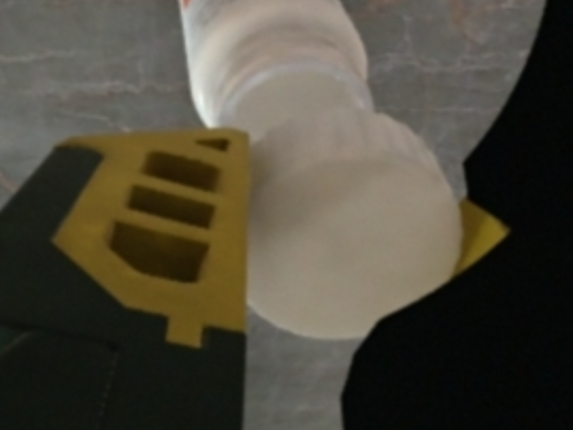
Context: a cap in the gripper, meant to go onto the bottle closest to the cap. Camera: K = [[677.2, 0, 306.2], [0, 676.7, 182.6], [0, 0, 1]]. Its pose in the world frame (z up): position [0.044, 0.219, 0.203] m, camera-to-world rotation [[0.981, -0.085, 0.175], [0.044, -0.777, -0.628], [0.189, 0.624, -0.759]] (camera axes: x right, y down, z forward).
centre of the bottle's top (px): (297, 132)
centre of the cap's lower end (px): (336, 207)
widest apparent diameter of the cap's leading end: 218 px
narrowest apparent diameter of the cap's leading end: 183 px
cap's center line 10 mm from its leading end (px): (342, 236)
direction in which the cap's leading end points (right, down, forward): [-0.08, -0.50, 0.86]
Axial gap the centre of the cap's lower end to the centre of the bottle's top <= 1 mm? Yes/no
no
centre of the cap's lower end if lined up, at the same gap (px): (323, 212)
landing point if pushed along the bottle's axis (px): (308, 127)
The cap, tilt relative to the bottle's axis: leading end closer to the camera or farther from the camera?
farther
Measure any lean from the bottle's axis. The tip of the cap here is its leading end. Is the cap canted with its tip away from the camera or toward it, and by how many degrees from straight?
Tip away from the camera, 10°
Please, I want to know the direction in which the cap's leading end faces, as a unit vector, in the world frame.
[0.11, -0.15, -0.98]
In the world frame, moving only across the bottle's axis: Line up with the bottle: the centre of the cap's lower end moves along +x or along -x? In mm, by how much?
-x, 2 mm
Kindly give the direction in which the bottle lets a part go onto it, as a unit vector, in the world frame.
[0.00, 0.00, -1.00]
